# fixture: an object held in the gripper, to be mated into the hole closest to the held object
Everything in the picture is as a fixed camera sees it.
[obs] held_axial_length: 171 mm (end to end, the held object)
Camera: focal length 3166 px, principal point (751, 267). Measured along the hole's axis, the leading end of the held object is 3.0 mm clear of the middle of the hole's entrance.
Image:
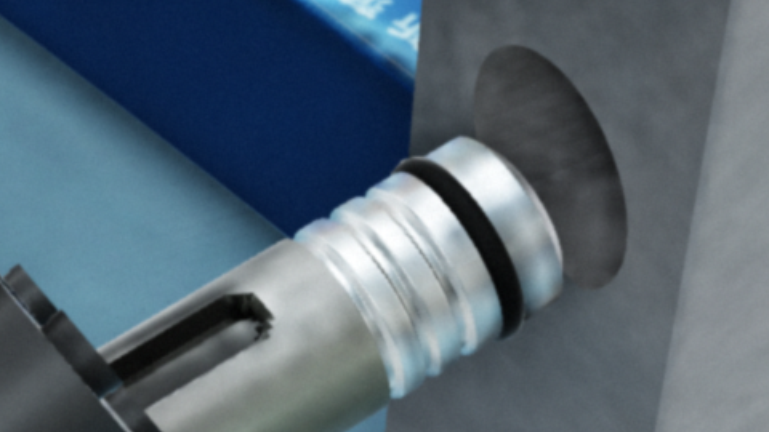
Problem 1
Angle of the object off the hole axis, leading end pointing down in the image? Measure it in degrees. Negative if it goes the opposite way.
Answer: -7
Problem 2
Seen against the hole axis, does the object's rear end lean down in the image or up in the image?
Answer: Down
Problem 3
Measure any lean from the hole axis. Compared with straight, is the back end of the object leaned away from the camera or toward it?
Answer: Away from the camera
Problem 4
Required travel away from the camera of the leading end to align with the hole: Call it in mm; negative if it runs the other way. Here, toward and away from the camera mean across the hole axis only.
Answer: -3
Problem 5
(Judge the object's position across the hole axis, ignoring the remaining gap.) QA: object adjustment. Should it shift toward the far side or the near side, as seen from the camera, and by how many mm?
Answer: Near side, 3 mm
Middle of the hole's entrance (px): (548, 168)
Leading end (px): (518, 212)
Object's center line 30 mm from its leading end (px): (240, 380)
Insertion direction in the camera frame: [0.78, -0.37, 0.51]
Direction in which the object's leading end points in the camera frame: [0.78, -0.50, 0.38]
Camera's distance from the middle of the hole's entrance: 28.8 cm
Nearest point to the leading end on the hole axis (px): (521, 180)
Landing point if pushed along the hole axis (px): (545, 200)
